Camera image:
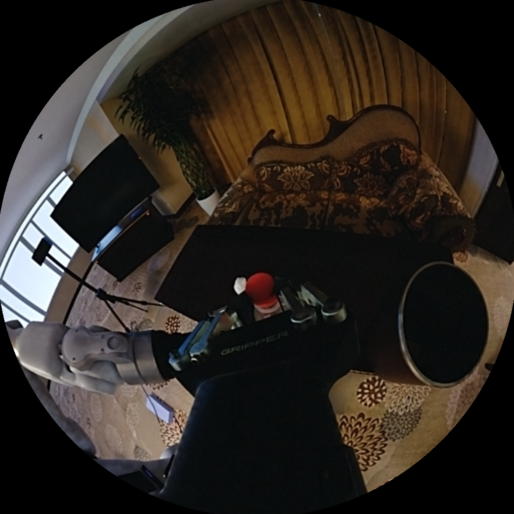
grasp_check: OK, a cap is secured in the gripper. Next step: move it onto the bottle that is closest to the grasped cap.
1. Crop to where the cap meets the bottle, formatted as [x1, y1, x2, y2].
[210, 250, 310, 350]
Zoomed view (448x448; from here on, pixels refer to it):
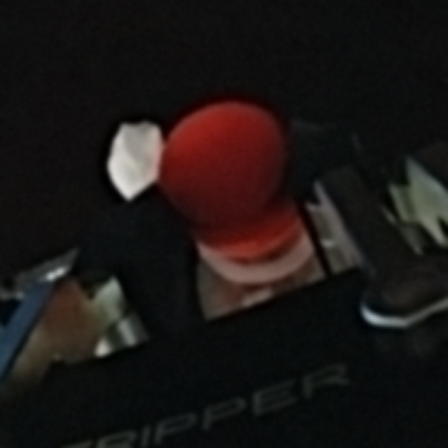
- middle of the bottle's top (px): [257, 216]
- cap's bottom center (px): [242, 192]
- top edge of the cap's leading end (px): [240, 132]
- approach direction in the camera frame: [0.32, 0.57, 0.76]
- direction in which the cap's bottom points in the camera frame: [0.29, 0.53, 0.80]
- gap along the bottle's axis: 13 mm
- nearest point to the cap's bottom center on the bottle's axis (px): [241, 194]
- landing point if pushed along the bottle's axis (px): [258, 214]
